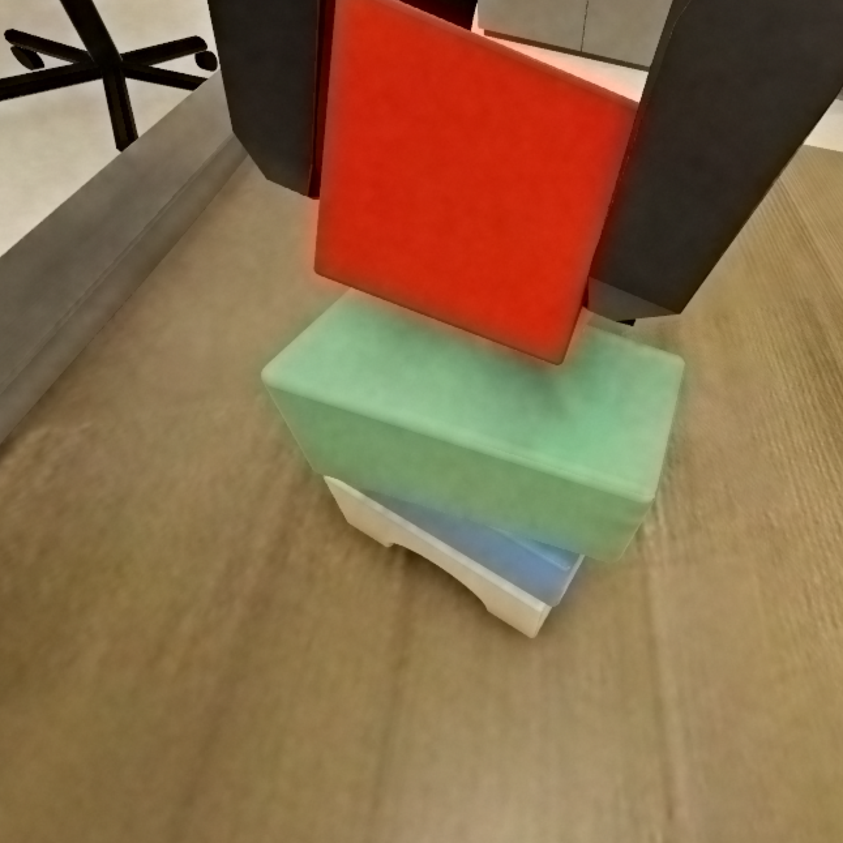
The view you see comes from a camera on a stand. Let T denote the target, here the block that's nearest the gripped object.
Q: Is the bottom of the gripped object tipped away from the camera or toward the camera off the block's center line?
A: Toward

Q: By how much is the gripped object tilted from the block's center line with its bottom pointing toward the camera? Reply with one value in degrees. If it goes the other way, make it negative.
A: 19

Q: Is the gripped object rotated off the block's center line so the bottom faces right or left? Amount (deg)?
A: Left, 12°

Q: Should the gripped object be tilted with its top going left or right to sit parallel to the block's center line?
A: Left

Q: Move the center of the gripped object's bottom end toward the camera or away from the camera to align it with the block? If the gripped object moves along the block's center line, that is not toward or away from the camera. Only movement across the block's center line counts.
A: Toward

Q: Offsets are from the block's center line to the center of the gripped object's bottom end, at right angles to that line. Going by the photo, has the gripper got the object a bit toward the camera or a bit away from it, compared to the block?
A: A bit away from the camera, 1.9 mm.

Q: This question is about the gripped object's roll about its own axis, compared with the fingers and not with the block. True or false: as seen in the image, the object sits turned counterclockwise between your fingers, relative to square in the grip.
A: True

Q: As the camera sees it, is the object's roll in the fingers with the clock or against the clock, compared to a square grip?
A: against the clock

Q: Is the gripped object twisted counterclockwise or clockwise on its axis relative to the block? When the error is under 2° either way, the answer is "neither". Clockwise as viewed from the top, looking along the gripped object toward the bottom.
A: neither

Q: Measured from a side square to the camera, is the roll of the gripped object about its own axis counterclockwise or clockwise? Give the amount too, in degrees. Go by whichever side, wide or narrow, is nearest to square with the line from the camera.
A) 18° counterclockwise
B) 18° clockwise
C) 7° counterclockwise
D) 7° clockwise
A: B

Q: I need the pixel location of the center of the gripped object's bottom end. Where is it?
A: [489, 285]

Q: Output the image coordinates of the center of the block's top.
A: [502, 362]

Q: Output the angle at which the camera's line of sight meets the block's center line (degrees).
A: 38°

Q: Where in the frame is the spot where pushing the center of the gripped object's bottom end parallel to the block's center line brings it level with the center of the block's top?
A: [489, 353]

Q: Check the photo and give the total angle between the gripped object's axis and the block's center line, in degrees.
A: 22°
